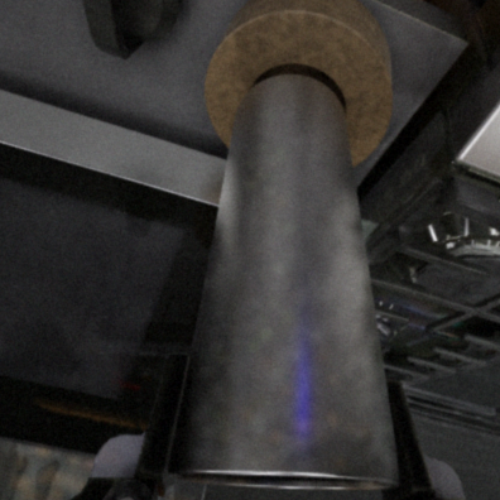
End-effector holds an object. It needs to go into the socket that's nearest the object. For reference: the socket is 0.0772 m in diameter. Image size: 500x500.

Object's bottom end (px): (289, 128)
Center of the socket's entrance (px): (295, 114)
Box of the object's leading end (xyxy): [235, 73, 345, 170]
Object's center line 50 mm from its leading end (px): (288, 177)
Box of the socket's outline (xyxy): [245, 63, 346, 154]
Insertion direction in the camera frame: [0.16, -0.82, 0.56]
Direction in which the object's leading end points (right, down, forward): [0.04, -0.79, 0.61]
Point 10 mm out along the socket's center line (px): (293, 122)
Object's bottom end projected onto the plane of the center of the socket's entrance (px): (295, 102)
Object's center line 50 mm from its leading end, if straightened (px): (278, 180)
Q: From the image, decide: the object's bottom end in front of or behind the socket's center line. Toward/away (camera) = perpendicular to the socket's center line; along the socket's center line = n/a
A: In front
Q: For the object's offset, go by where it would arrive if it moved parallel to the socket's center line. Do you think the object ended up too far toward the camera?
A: Yes
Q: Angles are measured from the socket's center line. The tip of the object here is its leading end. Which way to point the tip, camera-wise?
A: Toward the camera.
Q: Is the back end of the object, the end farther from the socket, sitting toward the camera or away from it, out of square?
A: Toward the camera
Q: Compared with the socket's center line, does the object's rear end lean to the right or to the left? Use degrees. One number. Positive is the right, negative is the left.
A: 7
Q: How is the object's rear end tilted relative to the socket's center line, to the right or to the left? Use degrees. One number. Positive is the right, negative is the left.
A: 7
